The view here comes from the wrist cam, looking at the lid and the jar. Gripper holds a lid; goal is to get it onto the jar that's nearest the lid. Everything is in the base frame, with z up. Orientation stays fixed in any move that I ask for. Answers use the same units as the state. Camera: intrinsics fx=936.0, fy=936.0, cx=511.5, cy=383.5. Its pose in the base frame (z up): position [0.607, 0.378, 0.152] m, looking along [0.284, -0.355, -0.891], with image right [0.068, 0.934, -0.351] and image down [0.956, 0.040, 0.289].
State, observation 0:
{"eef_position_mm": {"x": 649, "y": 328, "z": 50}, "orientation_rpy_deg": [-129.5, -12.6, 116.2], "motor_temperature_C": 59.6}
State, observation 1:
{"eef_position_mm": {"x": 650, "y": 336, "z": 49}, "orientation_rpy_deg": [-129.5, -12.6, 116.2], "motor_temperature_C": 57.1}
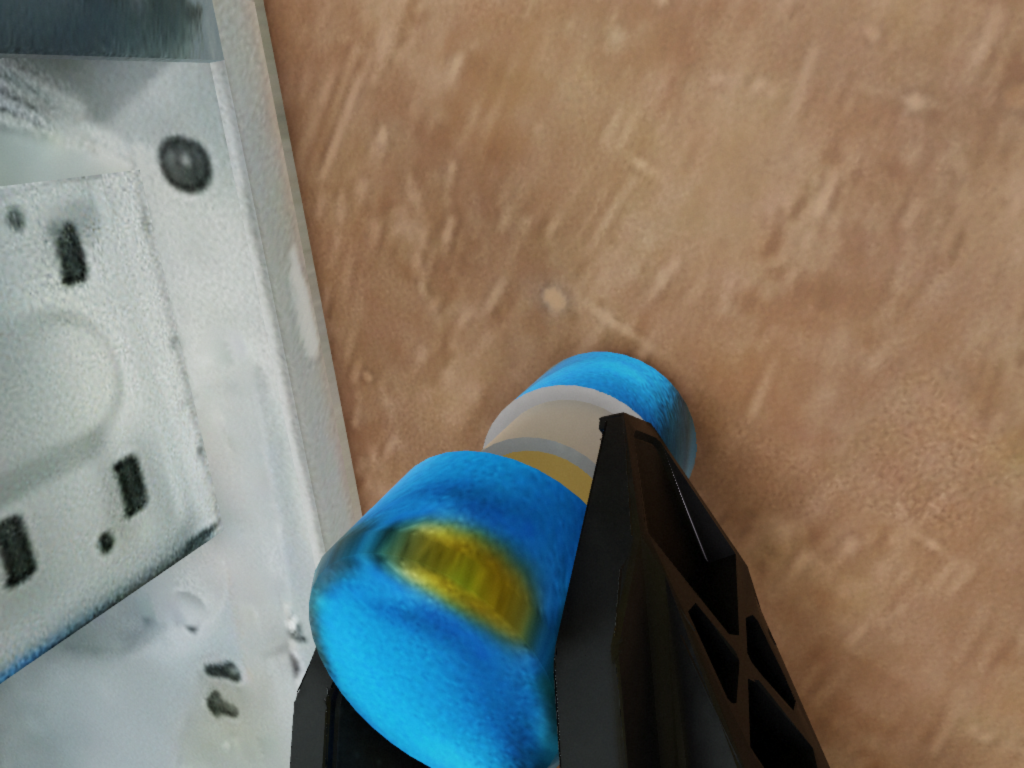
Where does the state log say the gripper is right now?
{"x": 650, "y": 336, "z": 49}
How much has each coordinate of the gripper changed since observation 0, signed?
{"x": 1, "y": 8, "z": -1}
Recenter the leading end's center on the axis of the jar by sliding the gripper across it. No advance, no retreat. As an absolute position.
{"x": 655, "y": 332, "z": 49}
